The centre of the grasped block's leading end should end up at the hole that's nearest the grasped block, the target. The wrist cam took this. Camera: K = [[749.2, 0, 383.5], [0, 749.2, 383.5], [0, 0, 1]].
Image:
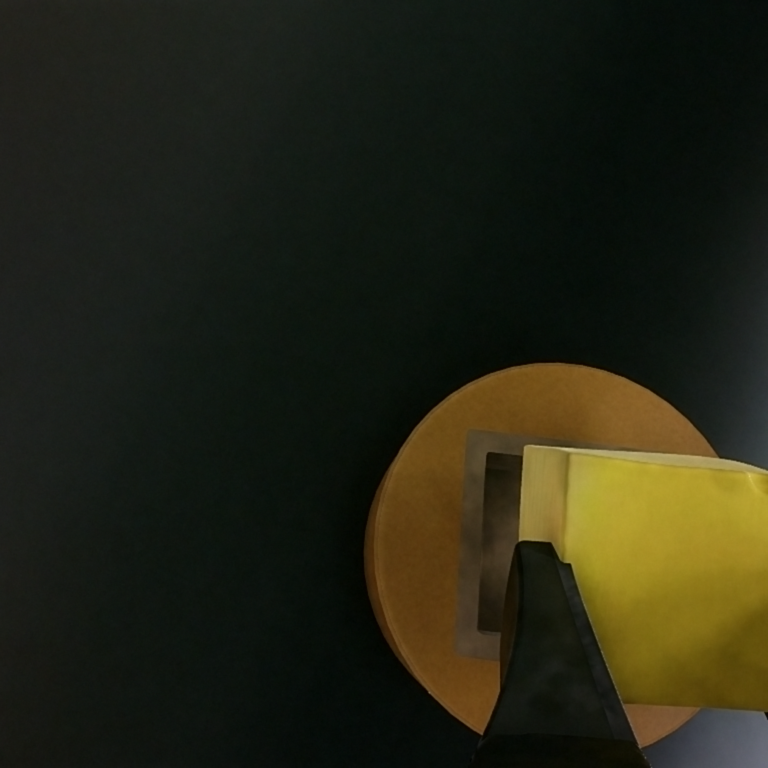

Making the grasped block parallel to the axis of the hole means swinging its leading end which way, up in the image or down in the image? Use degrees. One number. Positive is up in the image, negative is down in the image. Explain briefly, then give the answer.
Leading end at (609, 542)
30 mm back along its center line: (668, 580)
If it were straight, that would be at (685, 532)
The difference has a component of 45.7 px down in the image
At about 7.09 px/mm, that's 45.7 / 7.09 = 6.4 mm
Its rear end leans asin(6.4 / 30) = 12° that way, so its leading end points up in the image
Answer: -12
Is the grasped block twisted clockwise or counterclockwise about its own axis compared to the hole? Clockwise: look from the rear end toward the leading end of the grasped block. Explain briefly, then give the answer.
Across its leading end, its midline runs from (604, 635) to (613, 449)
Matched to the hole, that would run from (602, 635) to (616, 450)
So it's rolled about 2° counterclockwise
Answer: Counterclockwise
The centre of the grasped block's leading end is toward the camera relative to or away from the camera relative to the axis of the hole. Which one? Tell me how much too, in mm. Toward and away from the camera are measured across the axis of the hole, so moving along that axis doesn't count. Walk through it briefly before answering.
Leading end at (609, 542), hole at (567, 548)
Gap along the axis ≈ 17.5 mm
Pushed straight in, it lands at (578, 546)
Its miss has a component of 10.5 px away from the camera
Scale that way ≈ 4.65 px/mm
Offset = 10.5 / 4.65 = 2.3 mm
Answer: Away, 2.3 mm
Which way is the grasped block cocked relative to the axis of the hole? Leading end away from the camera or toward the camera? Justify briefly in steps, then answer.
Leading end at (609, 542)
30 mm back along its center line: (668, 580)
If it were straight, that would be at (685, 532)
The difference has a component of 23.9 px toward the camera
At about 6.5 px/mm, that's 23.9 / 6.5 = 3.7 mm
Its rear end leans asin(3.7 / 30) = 7° that way, so its leading end points away from the camera
Answer: Away
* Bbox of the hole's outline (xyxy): [477, 452, 653, 649]
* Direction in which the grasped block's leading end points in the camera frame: [0.01, 0.03, 1.00]
